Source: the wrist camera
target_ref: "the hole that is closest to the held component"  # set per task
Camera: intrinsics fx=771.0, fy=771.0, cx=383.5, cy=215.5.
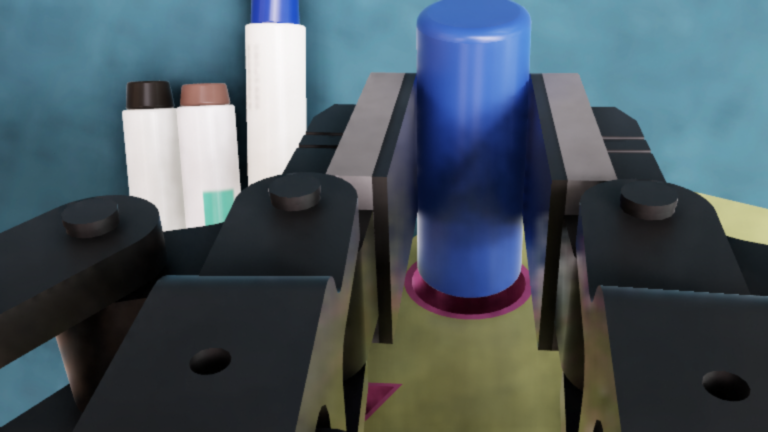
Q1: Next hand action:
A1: Swing the held component's rear end 5 deg further from the camera, pivoting on its leading end. Then slide it straight in.
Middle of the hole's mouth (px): (468, 280)
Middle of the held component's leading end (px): (468, 265)
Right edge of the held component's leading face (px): (521, 266)
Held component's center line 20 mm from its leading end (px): (470, 159)
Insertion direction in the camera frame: [0.04, 0.87, 0.49]
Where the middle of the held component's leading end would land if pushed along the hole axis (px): (468, 282)
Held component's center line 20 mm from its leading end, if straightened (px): (470, 154)
